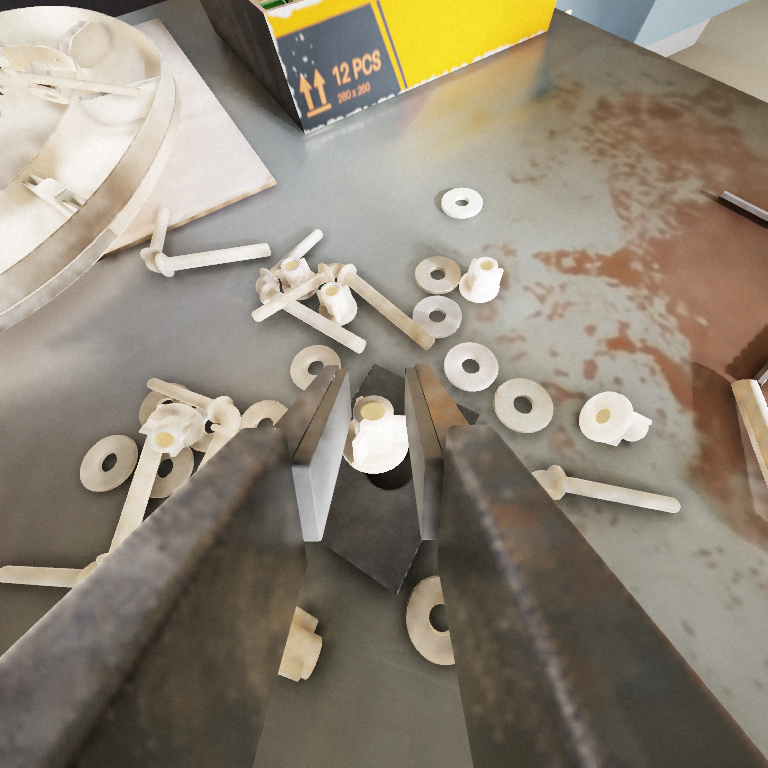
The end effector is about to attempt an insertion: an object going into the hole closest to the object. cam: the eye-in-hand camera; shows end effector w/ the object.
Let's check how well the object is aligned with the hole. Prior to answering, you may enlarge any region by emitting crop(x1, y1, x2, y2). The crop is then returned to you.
crop(320, 390, 450, 520)
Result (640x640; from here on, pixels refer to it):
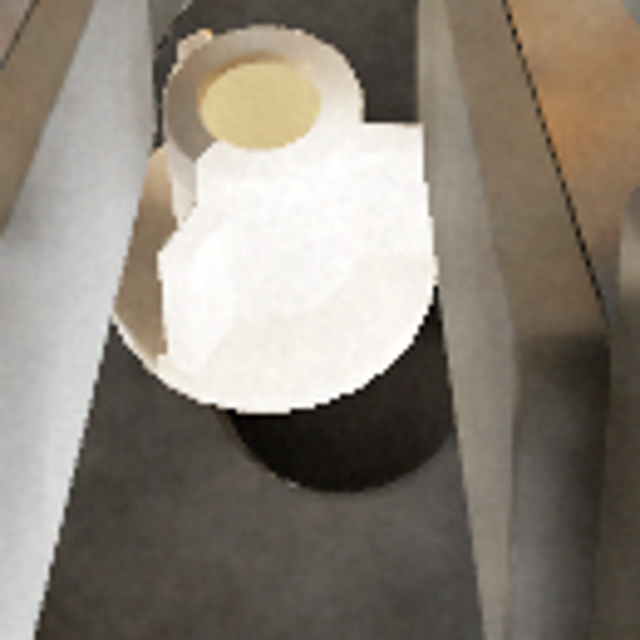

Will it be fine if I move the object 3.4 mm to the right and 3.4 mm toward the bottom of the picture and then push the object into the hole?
Not yet. Swing the object's rear end 3° to the left and 22° toward the bottom of the picture, pivoting on its lower end. Then make that move, and slide it straight in.
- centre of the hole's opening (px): (337, 346)
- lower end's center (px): (270, 258)
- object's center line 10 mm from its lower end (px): (265, 178)
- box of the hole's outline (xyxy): [200, 209, 476, 493]
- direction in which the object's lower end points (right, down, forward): [0.01, 0.69, 0.72]
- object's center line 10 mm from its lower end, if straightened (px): (255, 232)
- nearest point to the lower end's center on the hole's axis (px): (317, 305)
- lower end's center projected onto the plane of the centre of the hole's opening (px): (299, 308)
